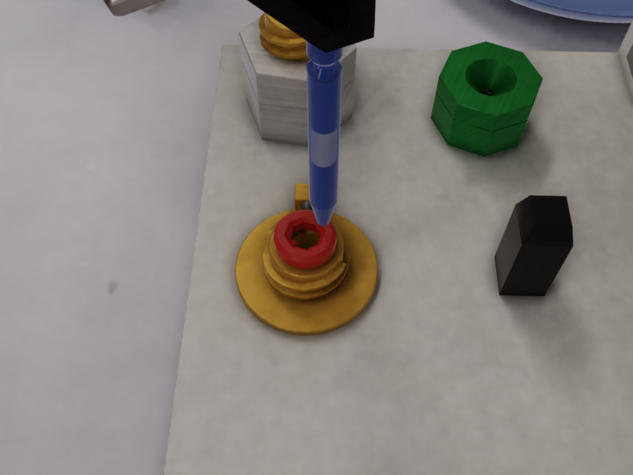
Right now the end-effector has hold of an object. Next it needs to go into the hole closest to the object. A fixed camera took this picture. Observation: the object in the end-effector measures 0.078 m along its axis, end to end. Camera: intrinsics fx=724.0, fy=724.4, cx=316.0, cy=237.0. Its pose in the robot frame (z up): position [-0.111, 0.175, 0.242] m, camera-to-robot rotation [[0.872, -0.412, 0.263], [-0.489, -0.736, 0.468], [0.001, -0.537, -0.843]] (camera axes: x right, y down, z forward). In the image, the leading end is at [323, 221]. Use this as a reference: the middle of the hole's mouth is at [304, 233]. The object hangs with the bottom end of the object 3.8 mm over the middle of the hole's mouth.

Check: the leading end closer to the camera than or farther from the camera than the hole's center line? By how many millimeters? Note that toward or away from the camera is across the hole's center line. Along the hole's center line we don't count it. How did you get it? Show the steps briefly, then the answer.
Leading end at [323, 221], hole at [304, 233]
Gap along the axis ≈ 3.8 mm
Pushed straight in, it lands at [323, 228]
Its miss has a component of 4.4 px farther from the camera
Scale that way ≈ 2.93 px/mm
Offset = 4.4 / 2.93 = 1.5 mm
Answer: 1.5 mm farther

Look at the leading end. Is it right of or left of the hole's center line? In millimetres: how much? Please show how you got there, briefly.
Leading end at [323, 221], hole at [304, 233]
Gap along the axis ≈ 3.8 mm
Pushed straight in, it lands at [323, 228]
Its miss has a component of 18.2 px right
Scale that way ≈ 3.49 px/mm
Offset = 18.2 / 3.49 = 5.2 mm
Answer: 5.2 mm right

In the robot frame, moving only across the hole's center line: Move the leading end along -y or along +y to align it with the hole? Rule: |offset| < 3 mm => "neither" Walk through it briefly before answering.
Move right ≈ -5.2 mm, along [0.87, -0.48, 0.00]
Move farther from the camera ≈ -1.5 mm, along [0.48, 0.87, 0.00]
y: -5.2 × -0.48 + -1.5 × 0.87 = 1.2 mm
Answer: neither

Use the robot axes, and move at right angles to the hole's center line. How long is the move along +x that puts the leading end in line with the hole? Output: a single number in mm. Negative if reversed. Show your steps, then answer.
Move right ≈ -5.2 mm, along [0.87, -0.48, 0.00]
Move farther from the camera ≈ -1.5 mm, along [0.48, 0.87, 0.00]
x: -5.2 × 0.87 + -1.5 × 0.48 = -5.2 mm
Answer: -5.2

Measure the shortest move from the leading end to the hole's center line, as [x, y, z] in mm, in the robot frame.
[-5.3, 1.2, 0.0]

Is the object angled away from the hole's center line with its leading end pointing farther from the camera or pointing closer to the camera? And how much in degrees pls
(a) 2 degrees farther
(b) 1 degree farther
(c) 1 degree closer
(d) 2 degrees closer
d

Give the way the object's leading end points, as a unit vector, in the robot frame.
[-0.01, -0.03, -1.00]

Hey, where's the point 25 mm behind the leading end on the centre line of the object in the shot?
[323, 164]

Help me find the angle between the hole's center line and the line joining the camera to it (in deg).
33

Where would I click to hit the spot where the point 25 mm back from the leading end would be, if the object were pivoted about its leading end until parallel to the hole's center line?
[324, 166]
